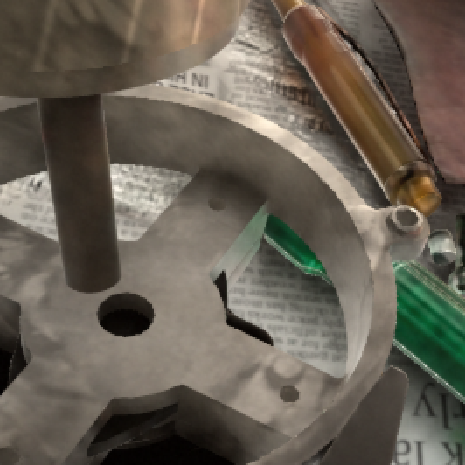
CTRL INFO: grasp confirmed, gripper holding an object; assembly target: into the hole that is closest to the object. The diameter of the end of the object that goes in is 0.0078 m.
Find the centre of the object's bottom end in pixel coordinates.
(93, 275)
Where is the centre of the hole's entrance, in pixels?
(125, 314)
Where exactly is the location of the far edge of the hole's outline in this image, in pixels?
(126, 293)
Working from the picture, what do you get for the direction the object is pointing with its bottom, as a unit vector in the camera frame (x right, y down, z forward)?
[-0.11, 0.78, 0.61]
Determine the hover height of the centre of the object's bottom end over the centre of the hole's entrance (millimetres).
10.2 mm
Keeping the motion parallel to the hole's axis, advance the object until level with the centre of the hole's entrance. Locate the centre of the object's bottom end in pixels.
(92, 318)
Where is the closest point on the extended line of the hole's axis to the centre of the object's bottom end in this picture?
(128, 272)
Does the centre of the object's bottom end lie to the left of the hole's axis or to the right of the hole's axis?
left
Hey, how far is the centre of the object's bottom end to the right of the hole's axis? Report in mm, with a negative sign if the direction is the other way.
-4.8
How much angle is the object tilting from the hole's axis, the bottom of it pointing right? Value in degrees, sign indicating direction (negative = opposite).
6
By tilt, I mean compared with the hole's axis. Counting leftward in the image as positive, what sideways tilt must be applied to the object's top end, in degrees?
-6°
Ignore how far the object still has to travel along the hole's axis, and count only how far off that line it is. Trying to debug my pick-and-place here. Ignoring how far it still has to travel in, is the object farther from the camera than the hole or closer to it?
Closer
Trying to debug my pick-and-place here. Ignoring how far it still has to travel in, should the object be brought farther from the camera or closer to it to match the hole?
Farther
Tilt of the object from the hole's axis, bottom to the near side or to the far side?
near side
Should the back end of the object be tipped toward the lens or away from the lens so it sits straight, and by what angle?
Toward the lens, 12°
